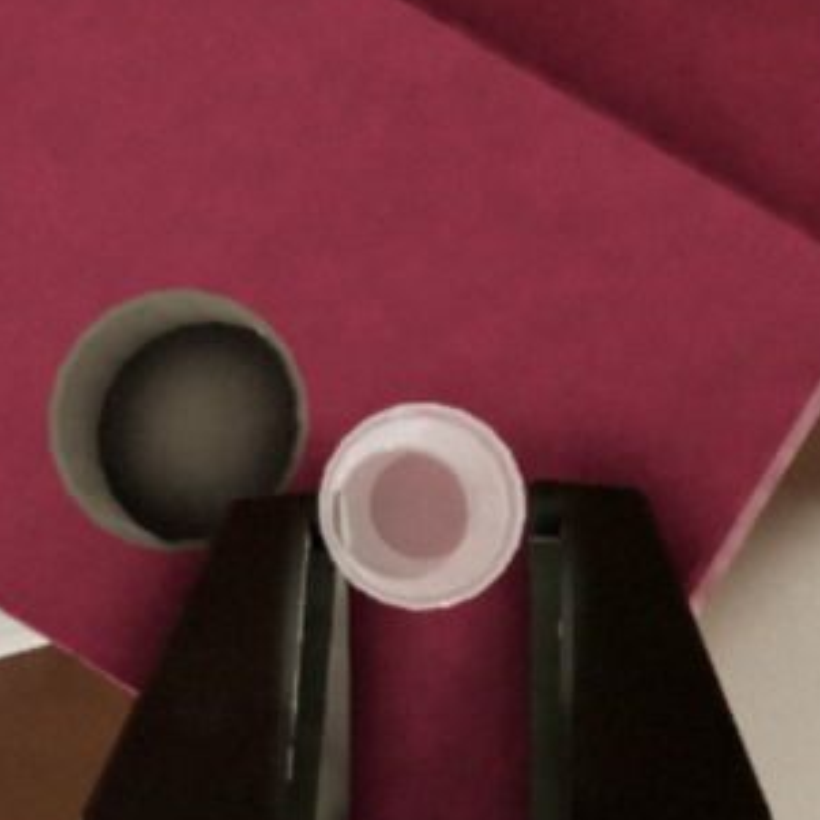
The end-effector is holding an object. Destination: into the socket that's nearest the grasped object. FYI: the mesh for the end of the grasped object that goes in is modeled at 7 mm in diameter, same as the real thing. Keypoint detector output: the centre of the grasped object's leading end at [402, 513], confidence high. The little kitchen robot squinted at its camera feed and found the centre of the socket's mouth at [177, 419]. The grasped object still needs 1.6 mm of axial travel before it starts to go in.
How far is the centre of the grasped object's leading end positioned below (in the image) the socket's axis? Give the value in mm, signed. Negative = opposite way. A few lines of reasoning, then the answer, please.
Leading end at [402, 513], socket at [177, 419]
Gap along the axis ≈ 1.6 mm
Pushed straight in, it lands at [405, 515]
Its miss has a component of 97.4 px down in the image
Scale that way ≈ 21.94 px/mm
Offset = 97.4 / 21.94 = 4.4 mm
So: +4.4
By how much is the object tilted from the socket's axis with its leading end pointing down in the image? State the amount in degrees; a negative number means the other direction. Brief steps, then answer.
Leading end at [402, 513]
10 mm back along its center line: [416, 508]
If it were straight, that would be at [376, 499]
The difference has a component of 8.5 px down in the image
At about 23.99 px/mm, that's 8.5 / 23.99 = 0.4 mm
Its tail end leans asin(0.4 / 10) = 2° that way, so its leading end points up in the image
So: -2
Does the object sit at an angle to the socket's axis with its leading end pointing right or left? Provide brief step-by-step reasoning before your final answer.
Leading end at [402, 513]
10 mm back along its center line: [416, 508]
If it were straight, that would be at [376, 499]
The difference has a component of 40.2 px right
At about 23.88 px/mm, that's 40.2 / 23.88 = 1.7 mm
Its tail end leans asin(1.7 / 10) = 10° that way, so its leading end points left
So: Left
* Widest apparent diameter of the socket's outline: 245 px
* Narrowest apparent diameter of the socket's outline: 237 px
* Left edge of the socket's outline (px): [57, 420]
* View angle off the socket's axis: 11°
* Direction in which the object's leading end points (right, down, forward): [-0.07, 0.06, 1.00]
